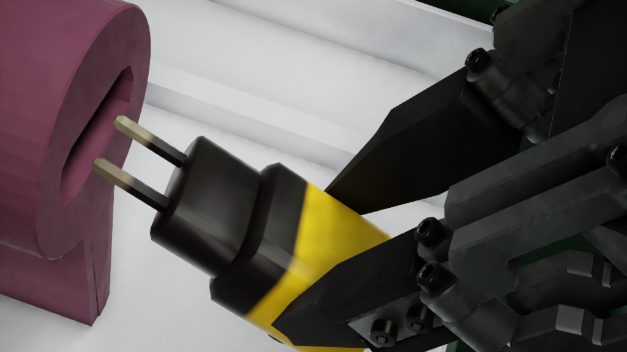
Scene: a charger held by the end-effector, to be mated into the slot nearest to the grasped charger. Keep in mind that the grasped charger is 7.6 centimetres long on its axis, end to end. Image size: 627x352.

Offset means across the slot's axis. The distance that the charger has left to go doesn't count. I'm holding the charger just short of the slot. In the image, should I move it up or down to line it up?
up

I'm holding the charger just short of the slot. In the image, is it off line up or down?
down

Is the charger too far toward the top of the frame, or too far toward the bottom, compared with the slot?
Too far toward the bottom

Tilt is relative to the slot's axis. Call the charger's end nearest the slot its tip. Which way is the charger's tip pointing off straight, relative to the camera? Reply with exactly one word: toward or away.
toward

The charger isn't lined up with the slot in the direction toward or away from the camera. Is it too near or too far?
Too near

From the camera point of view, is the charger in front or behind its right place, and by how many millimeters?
In front, 2.4 mm

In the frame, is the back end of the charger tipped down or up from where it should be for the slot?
down
